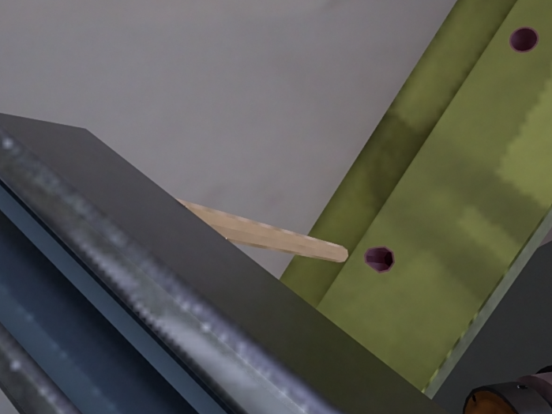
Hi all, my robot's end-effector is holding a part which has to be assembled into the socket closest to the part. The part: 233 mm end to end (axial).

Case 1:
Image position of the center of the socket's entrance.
[379, 257]
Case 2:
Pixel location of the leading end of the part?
[339, 253]
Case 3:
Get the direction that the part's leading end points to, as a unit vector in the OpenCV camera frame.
[0.53, 0.23, 0.82]
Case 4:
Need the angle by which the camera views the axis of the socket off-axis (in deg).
18°
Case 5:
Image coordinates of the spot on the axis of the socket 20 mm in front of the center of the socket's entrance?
[357, 255]
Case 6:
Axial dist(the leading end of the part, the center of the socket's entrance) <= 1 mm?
No
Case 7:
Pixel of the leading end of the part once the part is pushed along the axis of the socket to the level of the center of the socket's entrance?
[363, 255]
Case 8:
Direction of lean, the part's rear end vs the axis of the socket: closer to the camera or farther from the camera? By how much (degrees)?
Farther, 3°
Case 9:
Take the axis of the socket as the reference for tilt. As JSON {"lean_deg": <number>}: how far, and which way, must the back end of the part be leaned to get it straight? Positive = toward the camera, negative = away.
{"lean_deg": 3}
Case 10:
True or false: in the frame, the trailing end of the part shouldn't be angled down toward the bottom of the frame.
False
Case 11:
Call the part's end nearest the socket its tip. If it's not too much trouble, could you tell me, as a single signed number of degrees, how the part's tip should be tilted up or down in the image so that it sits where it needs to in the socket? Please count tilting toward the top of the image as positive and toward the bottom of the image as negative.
+3°
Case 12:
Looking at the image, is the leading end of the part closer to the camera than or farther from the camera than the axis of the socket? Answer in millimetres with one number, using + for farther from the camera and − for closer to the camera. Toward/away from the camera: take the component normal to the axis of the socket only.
5
